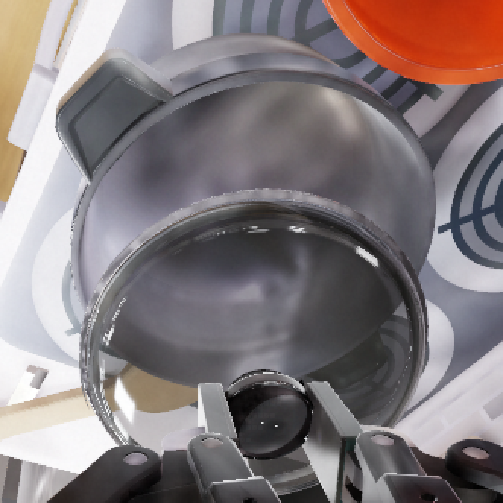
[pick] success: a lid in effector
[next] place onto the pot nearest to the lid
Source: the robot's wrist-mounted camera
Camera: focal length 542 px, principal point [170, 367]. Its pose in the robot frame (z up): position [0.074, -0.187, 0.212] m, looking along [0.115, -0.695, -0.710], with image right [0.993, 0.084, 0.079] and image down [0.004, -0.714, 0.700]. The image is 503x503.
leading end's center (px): [250, 361]
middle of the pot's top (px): [247, 266]
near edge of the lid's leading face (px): [201, 199]
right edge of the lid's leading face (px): [424, 312]
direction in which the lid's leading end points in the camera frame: [-0.01, -0.54, 0.84]
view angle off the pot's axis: 36 degrees
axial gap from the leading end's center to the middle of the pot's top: 15.7 mm
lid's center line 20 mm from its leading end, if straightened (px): [261, 403]
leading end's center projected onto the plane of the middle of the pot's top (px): [243, 332]
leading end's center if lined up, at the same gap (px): [256, 294]

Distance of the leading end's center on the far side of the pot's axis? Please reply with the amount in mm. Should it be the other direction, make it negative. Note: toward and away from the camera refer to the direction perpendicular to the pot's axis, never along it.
28.7

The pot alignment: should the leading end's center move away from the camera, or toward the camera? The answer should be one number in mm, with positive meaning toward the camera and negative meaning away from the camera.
28.7

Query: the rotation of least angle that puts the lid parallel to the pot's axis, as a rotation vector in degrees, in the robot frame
[12, 5, 0]

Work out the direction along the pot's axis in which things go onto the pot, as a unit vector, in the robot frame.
[0.00, 0.00, -1.00]

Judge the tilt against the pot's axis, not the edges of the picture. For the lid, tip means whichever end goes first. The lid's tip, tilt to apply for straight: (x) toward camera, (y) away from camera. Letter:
x

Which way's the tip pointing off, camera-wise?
Away from the camera.

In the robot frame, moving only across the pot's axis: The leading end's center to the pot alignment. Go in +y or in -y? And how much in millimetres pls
+y, 29.5 mm

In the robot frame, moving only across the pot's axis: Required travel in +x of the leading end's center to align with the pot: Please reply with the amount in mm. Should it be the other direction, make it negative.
-3.7
